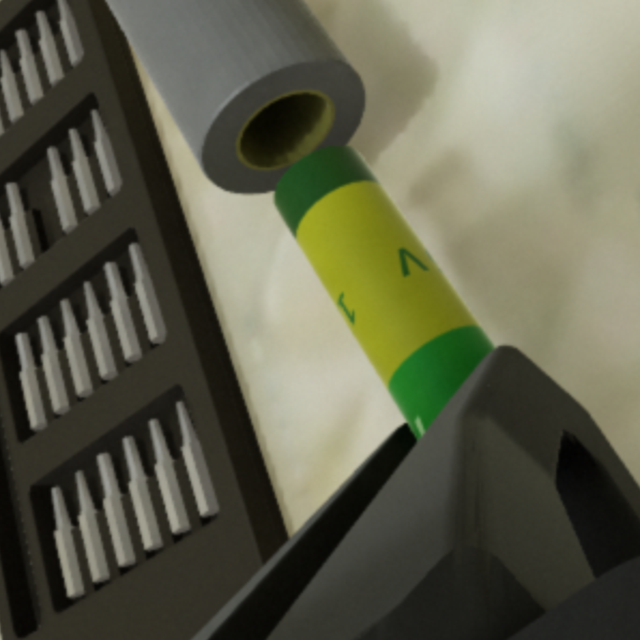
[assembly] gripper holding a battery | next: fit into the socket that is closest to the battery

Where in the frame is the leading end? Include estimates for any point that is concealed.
[318, 180]
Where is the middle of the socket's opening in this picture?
[286, 131]
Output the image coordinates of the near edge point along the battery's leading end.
[301, 155]
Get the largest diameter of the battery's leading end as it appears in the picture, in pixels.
101 px
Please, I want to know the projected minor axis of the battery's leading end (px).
57 px
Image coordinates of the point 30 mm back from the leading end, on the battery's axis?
[427, 348]
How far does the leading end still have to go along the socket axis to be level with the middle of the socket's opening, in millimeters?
12.5 mm
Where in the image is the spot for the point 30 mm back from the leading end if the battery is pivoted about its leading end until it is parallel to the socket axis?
[427, 350]
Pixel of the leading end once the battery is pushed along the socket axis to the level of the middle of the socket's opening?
[278, 119]
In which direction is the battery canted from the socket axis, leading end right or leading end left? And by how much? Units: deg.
0 deg
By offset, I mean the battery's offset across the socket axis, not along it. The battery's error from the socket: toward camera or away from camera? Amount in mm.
Toward camera, 3.3 mm.
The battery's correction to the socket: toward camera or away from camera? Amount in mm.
Away from camera, 3.3 mm.
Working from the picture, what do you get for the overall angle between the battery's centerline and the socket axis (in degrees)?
1 deg
